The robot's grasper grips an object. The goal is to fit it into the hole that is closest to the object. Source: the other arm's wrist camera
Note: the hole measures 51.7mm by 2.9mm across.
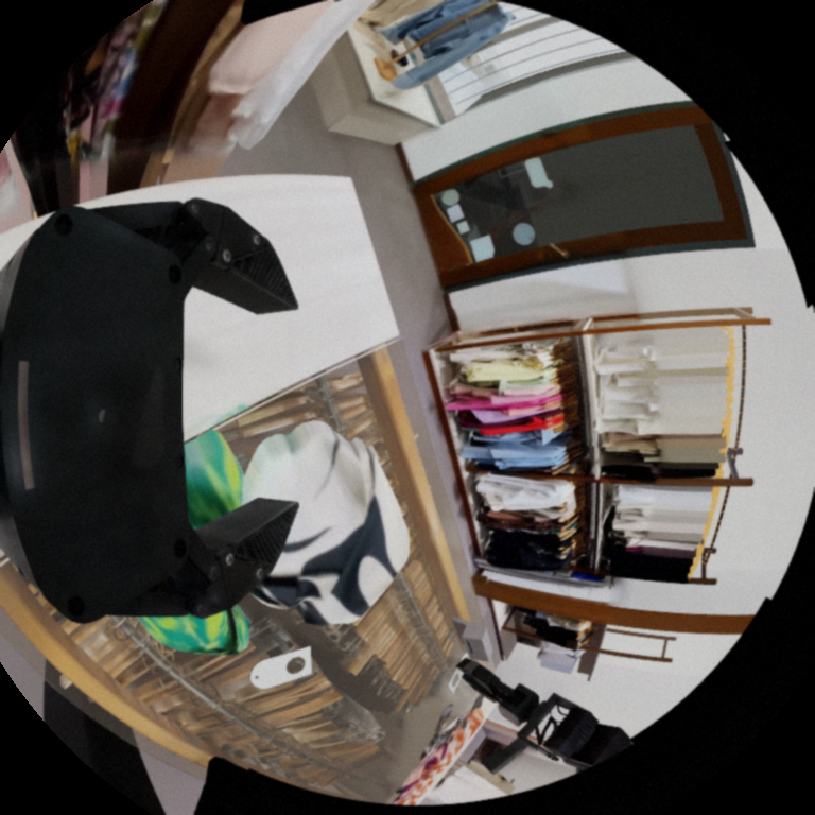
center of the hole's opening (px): (469,647)
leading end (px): (467,654)
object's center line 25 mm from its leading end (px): (462,664)
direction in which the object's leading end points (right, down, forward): [0.46, -0.39, 0.80]
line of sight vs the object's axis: 67°
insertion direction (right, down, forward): [0.41, -0.41, 0.81]
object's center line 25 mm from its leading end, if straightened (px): (463,664)
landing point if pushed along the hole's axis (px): (469,649)

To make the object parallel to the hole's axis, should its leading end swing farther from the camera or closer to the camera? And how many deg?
0°

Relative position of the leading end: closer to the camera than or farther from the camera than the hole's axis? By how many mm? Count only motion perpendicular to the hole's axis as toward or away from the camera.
Unclear from this view: somewhere between 0.0 mm and 24.0 mm farther. A closer look or another angle would help.

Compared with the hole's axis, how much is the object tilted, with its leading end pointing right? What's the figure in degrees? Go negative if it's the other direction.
3

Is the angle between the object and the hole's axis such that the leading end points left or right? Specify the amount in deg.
3° right
